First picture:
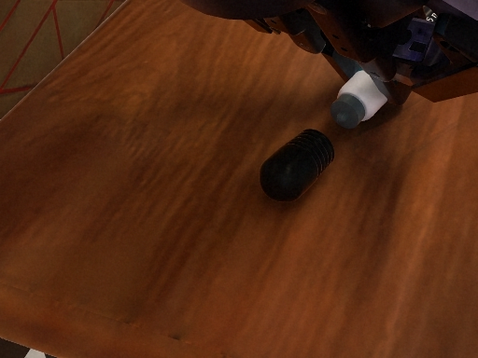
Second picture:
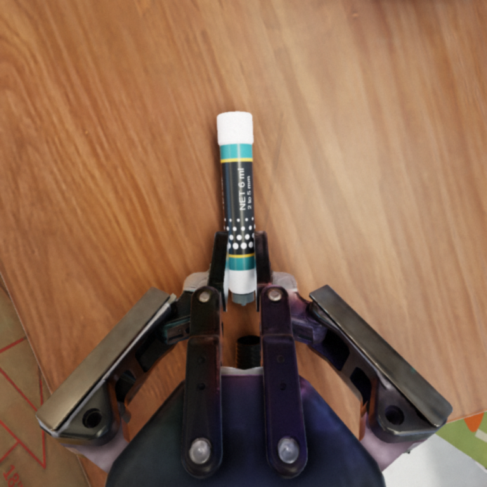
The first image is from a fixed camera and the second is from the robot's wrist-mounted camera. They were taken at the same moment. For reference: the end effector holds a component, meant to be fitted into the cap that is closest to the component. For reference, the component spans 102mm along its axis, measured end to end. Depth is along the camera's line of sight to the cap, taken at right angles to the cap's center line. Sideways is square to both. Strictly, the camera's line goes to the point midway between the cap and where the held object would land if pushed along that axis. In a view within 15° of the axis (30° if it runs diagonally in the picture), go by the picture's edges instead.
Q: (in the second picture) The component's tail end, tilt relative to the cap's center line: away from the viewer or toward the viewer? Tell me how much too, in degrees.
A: Toward, 6°
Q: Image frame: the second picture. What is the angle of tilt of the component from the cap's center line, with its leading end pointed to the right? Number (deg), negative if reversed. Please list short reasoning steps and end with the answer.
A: Leading end at (243, 305)
50 mm back along its center line: (239, 217)
If it were straight, that would be at (238, 217)
The difference has a component of 0.4 px to the right
At about 1.84 px/mm, that's 0.4 / 1.84 = 0.2 mm
Its tail end leans asin(0.2 / 50) = 0° that way
Final answer: 0
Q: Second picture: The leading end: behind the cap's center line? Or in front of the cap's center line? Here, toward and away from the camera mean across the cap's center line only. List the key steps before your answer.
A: The second picture: leading end at (243, 305), cap at (249, 340)
The first picture: leading end at (339, 120), cap at (316, 147)
Let g be the gap along the axis, d the offset away from the second picture's camera, and s the offset to the right in the second picture
s ≈ -2.4 mm
In the second picture it looks 18.8 mm out along the axis: 0.93 g + 0.37 d = 18.8
In the first picture it looks 13.3 mm out along the axis: 0.73 g - 0.59 d + 0.35 s = 13.3
Solving: g = 19.9 mm, d = 0.7 mm
Final answer: Behind
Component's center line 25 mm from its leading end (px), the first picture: (372, 85)
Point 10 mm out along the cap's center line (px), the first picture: (330, 133)
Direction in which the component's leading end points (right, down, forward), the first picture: [-0.61, 0.60, -0.53]
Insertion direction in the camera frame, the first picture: [-0.60, 0.53, -0.60]
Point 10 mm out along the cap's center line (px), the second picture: (248, 323)
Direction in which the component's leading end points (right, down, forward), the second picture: [0.05, 0.98, 0.19]
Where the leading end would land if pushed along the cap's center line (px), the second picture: (245, 339)
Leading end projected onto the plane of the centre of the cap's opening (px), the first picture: (310, 146)
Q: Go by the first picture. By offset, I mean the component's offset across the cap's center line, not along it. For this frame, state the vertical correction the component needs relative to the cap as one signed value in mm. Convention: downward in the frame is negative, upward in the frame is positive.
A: -1.7 mm
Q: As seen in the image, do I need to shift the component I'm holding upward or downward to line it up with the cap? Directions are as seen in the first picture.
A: downward
